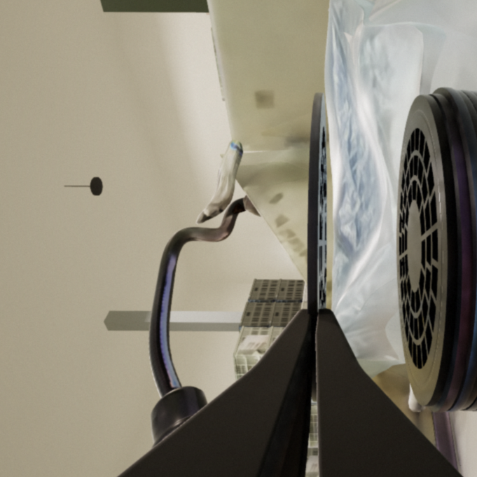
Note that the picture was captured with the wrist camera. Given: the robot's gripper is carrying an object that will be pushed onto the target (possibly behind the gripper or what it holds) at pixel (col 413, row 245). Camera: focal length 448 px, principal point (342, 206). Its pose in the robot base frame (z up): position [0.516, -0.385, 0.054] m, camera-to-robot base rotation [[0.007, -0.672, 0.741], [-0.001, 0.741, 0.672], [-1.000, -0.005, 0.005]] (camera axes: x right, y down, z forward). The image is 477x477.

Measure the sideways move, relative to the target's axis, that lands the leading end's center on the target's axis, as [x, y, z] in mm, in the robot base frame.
[-1.1, 0.1, 0.0]
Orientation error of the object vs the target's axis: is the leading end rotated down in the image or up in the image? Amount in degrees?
0°
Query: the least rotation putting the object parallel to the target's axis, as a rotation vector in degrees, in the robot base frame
[-1, 1, 0]
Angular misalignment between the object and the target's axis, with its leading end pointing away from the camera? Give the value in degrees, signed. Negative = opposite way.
1
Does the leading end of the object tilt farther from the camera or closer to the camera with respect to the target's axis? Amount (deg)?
farther, 1°
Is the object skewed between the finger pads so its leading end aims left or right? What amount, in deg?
Hard to tell from this view: probably between 61° right and 94° right. A closer look or another angle would help.
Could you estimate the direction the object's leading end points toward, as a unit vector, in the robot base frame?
[0.01, 0.01, -1.00]
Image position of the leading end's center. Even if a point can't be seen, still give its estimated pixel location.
(323, 242)
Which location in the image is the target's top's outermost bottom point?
(414, 398)
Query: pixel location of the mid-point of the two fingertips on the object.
(316, 328)
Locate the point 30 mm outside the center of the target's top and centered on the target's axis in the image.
(325, 245)
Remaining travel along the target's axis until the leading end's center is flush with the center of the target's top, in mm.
30.6 mm
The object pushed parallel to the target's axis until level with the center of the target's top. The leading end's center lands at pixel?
(413, 243)
